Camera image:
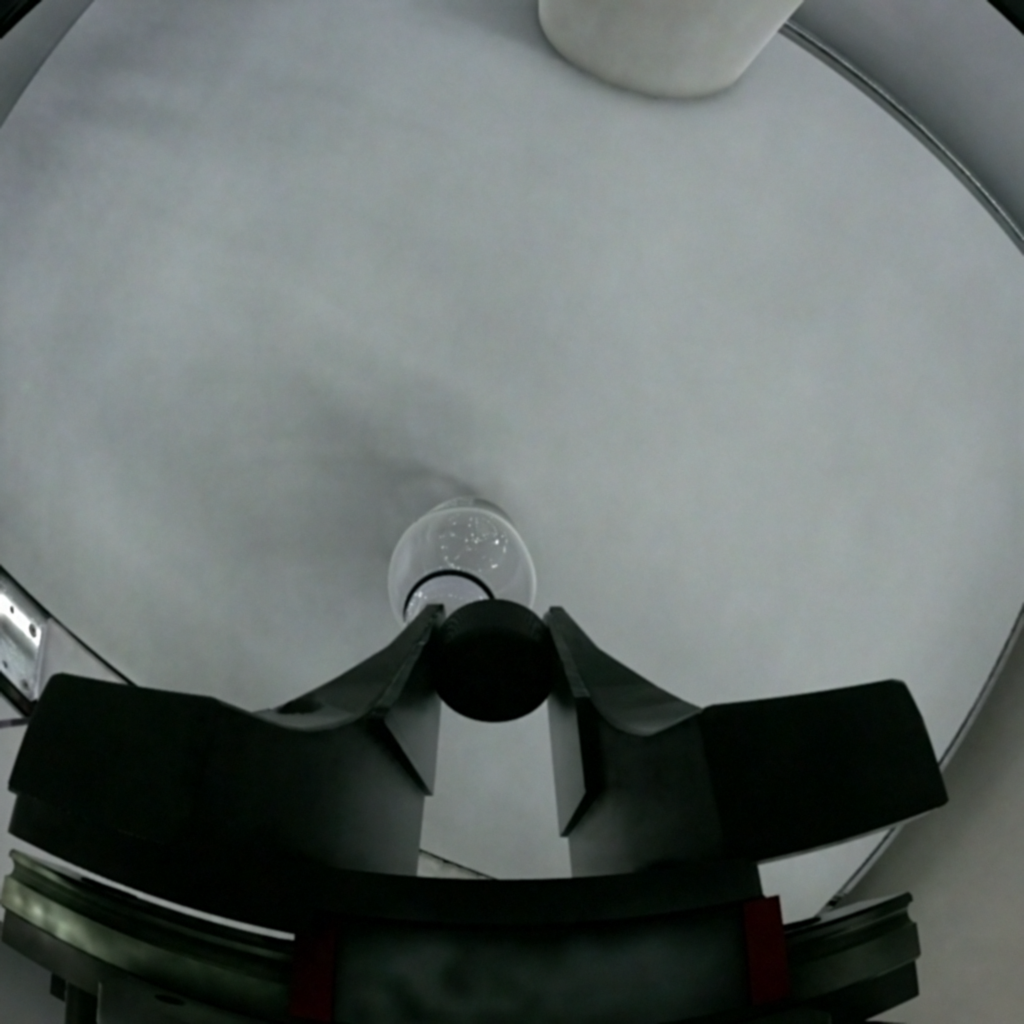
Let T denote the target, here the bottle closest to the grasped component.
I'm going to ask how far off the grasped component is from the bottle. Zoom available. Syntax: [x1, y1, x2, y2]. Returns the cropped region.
[320, 530, 630, 840]
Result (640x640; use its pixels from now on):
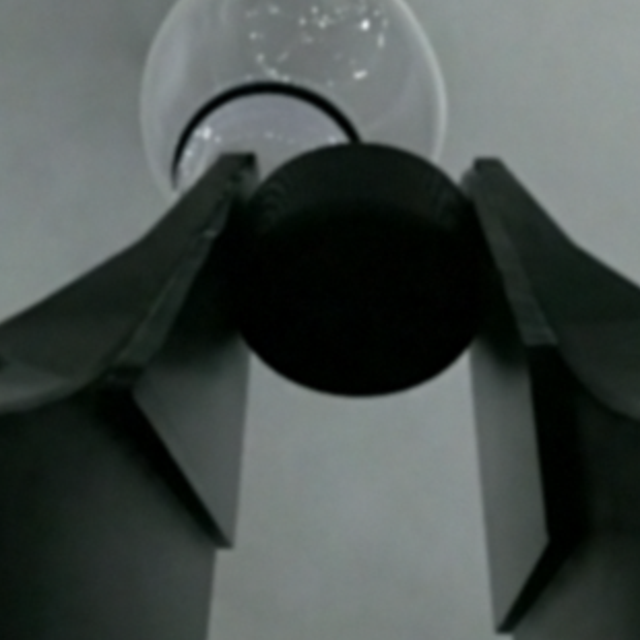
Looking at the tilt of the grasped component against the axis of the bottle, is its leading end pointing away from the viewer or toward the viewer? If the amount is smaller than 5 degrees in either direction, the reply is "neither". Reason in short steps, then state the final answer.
Leading end at (359, 242)
10 mm back along its center line: (358, 291)
If it were straight, that would be at (358, 272)
The difference has a component of 19.1 px away from the viewer
At about 7.73 px/mm, that's 19.1 / 7.73 = 2.5 mm
Its rear end leans asin(2.5 / 10) = 14° that way, so its leading end points toward the viewer
=> Toward
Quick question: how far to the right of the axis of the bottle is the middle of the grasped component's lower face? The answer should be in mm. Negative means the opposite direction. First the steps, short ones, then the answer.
Leading end at (359, 242), bottle at (262, 210)
Gap along the axis ≈ 16.6 mm
Pushed straight on, it lands at (359, 200)
Its miss has a component of 95.1 px to the right
Scale that way ≈ 7.12 px/mm
Offset = 95.1 / 7.12 = 13.4 mm
=> 13.4
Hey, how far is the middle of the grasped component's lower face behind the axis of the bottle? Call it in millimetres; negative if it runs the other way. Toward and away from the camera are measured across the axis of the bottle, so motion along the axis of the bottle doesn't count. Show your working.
Leading end at (359, 242), bottle at (262, 210)
Gap along the axis ≈ 16.6 mm
Pushed straight on, it lands at (359, 200)
Its miss has a component of 25.3 px toward the viewer
Scale that way ≈ 6.66 px/mm
Offset = 25.3 / 6.66 = 3.8 mm
=> -3.8
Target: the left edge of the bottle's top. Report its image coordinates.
(175, 196)
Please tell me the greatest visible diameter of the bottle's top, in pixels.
177 px
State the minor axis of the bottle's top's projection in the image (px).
162 px
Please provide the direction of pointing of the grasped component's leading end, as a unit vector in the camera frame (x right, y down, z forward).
[-0.01, -0.36, 0.93]
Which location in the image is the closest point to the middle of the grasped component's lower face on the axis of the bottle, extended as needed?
(250, 254)
